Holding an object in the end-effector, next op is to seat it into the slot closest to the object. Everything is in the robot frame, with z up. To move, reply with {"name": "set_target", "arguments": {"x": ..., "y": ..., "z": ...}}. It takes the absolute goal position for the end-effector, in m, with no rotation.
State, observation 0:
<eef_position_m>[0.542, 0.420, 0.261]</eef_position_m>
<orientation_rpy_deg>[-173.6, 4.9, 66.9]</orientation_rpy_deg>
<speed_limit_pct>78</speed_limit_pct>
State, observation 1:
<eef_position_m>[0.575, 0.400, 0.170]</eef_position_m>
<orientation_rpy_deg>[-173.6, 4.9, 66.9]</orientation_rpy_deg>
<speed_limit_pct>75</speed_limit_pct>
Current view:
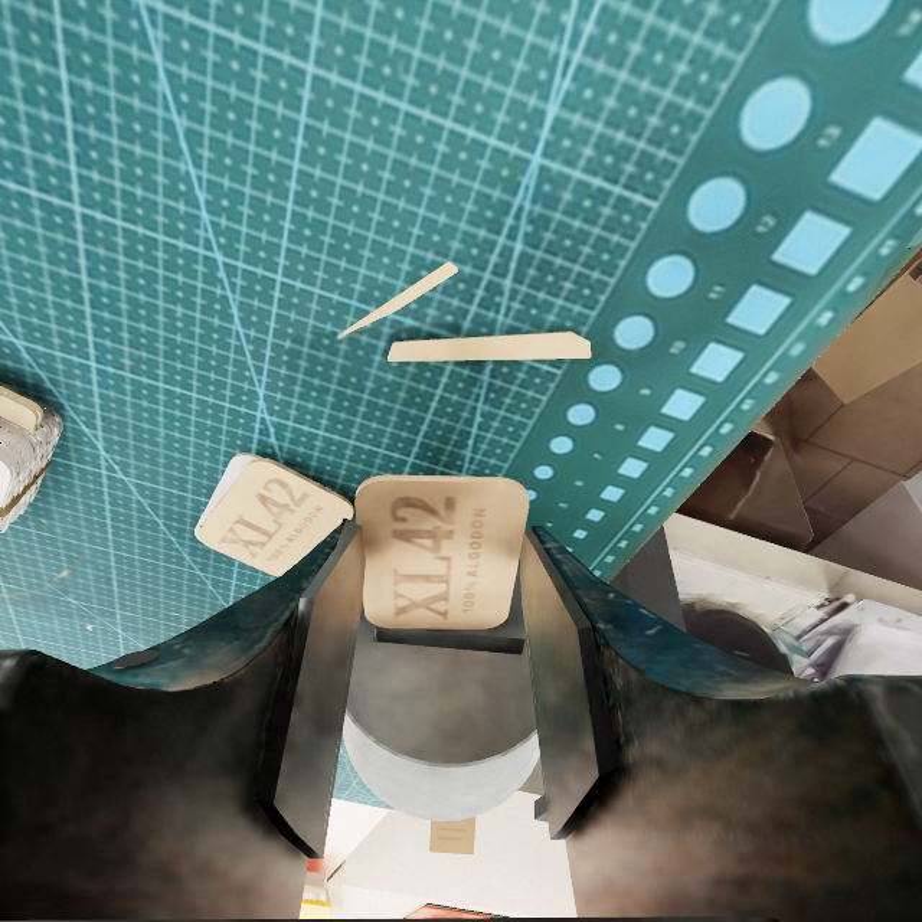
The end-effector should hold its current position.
{"name": "set_target", "arguments": {"x": 0.575, "y": 0.400, "z": 0.170}}

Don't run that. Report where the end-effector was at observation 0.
[0.542, 0.420, 0.261]
